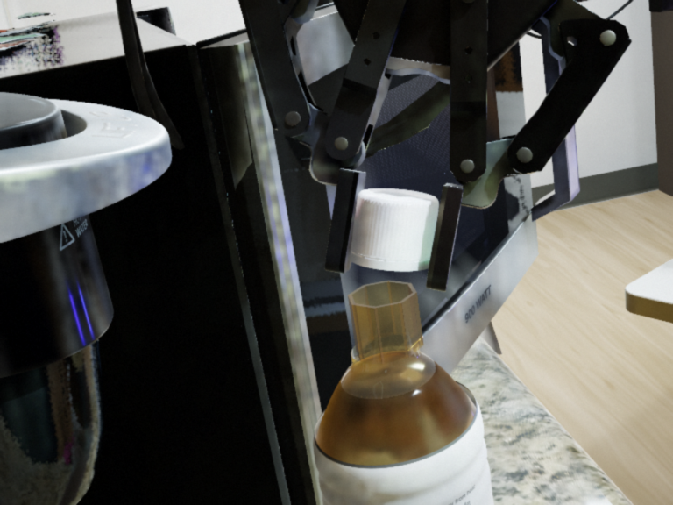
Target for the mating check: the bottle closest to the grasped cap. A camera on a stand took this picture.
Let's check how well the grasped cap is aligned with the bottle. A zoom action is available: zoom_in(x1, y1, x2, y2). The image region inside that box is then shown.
zoom_in(300, 150, 490, 340)
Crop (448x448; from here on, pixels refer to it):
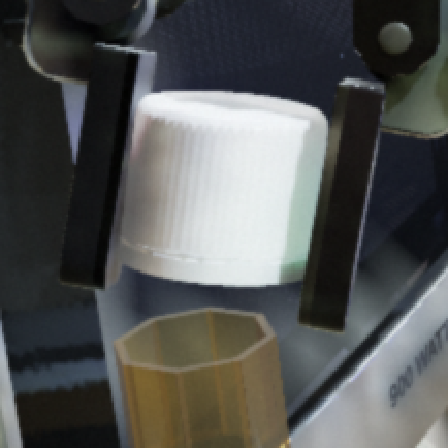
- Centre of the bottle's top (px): (193, 338)
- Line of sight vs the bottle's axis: 68 degrees

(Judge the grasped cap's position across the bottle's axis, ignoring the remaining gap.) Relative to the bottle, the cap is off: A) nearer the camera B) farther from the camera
B

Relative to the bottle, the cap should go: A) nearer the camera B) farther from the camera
A

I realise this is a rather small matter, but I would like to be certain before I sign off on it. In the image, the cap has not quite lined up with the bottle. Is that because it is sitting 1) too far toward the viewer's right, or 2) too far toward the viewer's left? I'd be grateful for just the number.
1

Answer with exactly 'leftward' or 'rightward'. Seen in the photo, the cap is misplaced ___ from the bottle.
rightward
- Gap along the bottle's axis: 10.9 mm
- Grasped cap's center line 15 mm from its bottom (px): (223, 167)
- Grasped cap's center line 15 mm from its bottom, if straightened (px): (203, 171)
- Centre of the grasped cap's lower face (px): (216, 263)
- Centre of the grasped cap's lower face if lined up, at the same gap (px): (184, 272)
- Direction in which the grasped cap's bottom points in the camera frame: [-0.07, 0.98, 0.21]

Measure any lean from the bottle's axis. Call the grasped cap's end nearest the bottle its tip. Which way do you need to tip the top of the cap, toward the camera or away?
toward

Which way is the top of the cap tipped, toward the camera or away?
away
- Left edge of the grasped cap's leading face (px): (116, 256)

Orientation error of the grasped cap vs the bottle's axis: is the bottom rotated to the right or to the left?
Left

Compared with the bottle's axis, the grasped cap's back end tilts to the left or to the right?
Right
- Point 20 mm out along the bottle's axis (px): (175, 216)
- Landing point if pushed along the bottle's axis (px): (225, 328)
